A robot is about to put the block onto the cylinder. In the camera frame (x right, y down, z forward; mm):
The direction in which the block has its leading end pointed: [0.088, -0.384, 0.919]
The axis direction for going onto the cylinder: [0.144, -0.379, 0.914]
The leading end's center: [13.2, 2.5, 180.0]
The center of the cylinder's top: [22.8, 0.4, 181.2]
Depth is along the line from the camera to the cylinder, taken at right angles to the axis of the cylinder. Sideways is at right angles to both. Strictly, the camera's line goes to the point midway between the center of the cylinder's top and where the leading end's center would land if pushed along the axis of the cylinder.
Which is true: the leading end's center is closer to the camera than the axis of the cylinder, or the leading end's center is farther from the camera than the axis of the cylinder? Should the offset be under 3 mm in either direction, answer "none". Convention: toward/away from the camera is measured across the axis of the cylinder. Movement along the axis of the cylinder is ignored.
none
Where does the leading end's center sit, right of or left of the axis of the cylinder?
Left
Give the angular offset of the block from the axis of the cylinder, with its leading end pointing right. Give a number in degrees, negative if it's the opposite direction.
-3
